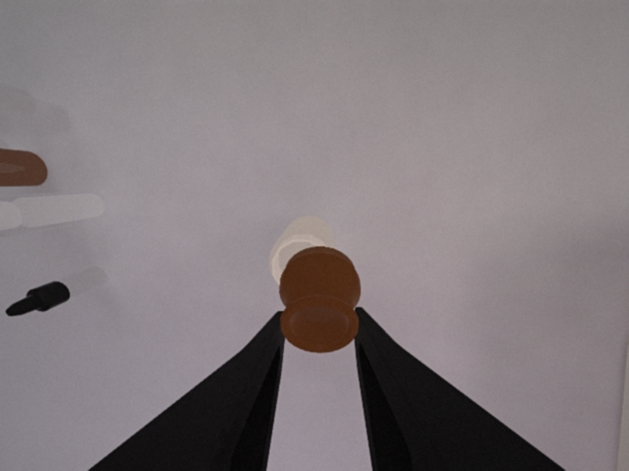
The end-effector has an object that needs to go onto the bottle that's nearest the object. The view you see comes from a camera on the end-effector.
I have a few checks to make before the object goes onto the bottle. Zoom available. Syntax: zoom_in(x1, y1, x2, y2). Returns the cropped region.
zoom_in(250, 200, 410, 360)
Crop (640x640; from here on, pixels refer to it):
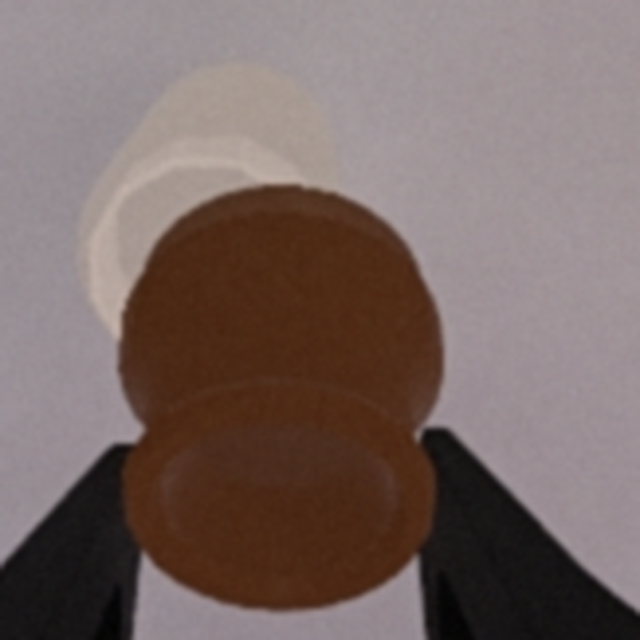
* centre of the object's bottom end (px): [281, 306]
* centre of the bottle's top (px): [208, 271]
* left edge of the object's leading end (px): [138, 289]
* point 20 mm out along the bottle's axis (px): [193, 332]
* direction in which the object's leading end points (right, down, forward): [0.03, -0.49, 0.87]
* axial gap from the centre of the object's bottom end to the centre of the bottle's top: 7.5 mm
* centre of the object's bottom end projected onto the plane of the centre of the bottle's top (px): [281, 284]
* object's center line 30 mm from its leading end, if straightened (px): [275, 423]
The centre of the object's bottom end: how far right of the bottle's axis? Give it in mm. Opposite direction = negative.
10.7
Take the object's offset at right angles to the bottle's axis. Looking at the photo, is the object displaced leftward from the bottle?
No
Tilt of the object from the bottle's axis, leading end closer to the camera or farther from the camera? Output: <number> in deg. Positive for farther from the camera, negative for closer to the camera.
-15
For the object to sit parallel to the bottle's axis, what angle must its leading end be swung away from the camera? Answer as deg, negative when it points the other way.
15
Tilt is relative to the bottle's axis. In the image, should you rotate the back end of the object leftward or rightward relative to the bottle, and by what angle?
Leftward, 3°
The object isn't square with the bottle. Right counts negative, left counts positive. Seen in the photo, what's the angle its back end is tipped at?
-3°
